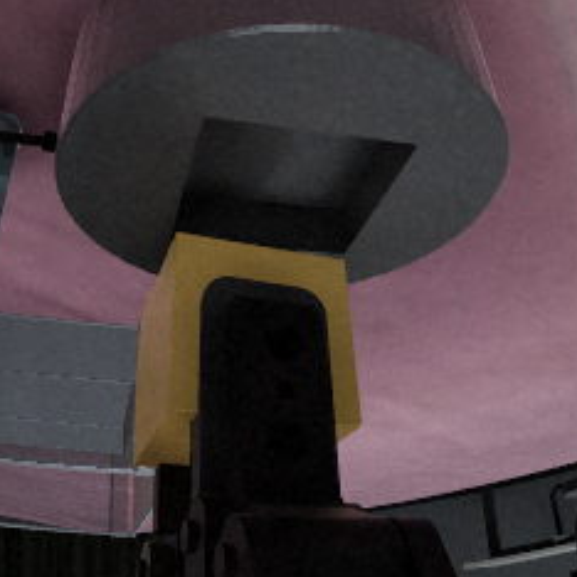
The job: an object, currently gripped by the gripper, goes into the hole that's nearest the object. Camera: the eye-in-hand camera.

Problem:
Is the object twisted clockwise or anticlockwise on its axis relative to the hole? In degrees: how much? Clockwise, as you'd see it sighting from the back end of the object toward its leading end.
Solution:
clockwise, 6°
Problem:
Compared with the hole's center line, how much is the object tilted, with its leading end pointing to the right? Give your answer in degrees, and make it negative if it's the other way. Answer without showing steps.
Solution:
0
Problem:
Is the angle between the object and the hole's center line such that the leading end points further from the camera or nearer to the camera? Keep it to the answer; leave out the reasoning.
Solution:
further
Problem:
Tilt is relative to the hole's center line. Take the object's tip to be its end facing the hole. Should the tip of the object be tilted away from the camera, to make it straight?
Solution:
No
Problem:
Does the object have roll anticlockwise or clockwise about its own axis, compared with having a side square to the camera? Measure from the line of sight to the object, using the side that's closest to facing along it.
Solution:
clockwise
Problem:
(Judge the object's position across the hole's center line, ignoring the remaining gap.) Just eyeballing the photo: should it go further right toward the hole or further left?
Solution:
It should go further right.
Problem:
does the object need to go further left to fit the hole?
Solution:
no
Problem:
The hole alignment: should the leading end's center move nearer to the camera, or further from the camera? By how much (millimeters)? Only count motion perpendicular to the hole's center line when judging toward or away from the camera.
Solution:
nearer, 17 mm
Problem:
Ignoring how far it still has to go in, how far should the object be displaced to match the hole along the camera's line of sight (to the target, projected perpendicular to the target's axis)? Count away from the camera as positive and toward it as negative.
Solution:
-17 mm
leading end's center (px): (235, 291)
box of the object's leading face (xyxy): [140, 230, 344, 337]
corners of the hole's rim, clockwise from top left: (203, 116), (418, 144), (344, 254), (170, 238)
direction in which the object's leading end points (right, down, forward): [-0.05, -0.77, 0.64]
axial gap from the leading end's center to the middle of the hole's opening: 11 mm
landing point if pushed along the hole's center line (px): (234, 242)
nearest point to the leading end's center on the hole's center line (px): (287, 247)
